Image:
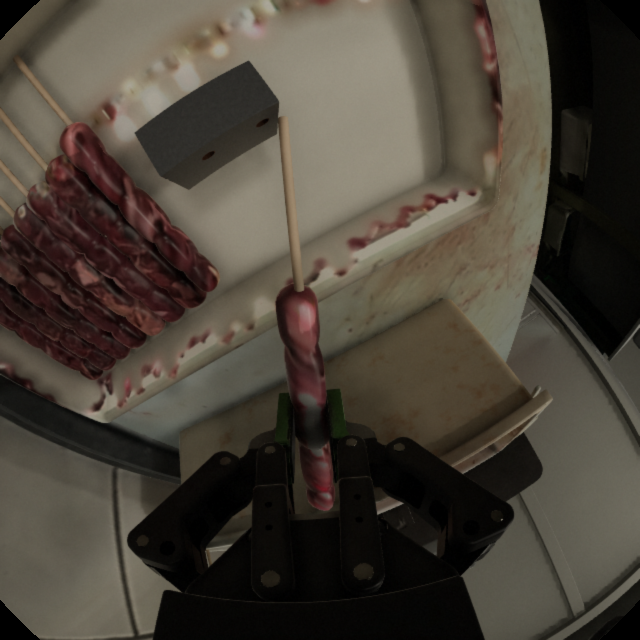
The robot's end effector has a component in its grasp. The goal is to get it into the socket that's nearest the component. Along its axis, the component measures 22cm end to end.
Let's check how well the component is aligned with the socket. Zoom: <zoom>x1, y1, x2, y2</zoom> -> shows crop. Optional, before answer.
<zoom>220, 70, 330, 180</zoom>
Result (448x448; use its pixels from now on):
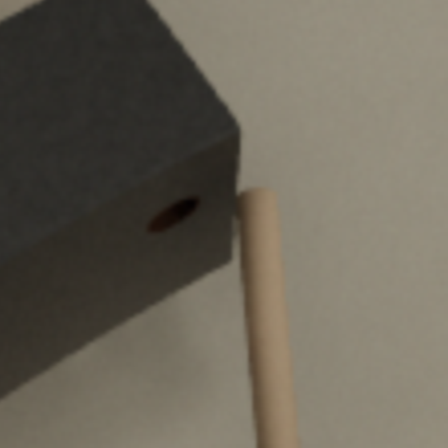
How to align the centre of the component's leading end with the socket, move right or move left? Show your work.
Leading end at [255, 193], socket at [173, 215]
Gap along the axis ≈ 2.5 mm
Pushed straight in, it lands at [243, 174]
Its miss has a component of 80.0 px right
Scale that way ≈ 10.18 px/mm
Offset = 80.0 / 10.18 = 7.9 mm
Final answer: Left
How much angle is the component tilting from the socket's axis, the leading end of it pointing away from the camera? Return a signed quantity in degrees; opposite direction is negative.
4
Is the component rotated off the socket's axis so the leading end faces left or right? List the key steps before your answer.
Leading end at [255, 193]
10 mm back along its center line: [263, 284]
If it were straight, that would be at [308, 270]
The difference has a component of 45.1 px left
At about 10.27 px/mm, that's 45.1 / 10.27 = 4.4 mm
Its back end leans asin(4.4 / 10) = 26° that way, so its leading end points right
Final answer: Right
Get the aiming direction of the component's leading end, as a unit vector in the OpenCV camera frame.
[-0.08, -0.94, -0.33]
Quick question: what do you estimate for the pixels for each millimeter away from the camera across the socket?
3.2
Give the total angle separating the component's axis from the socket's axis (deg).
26 degrees
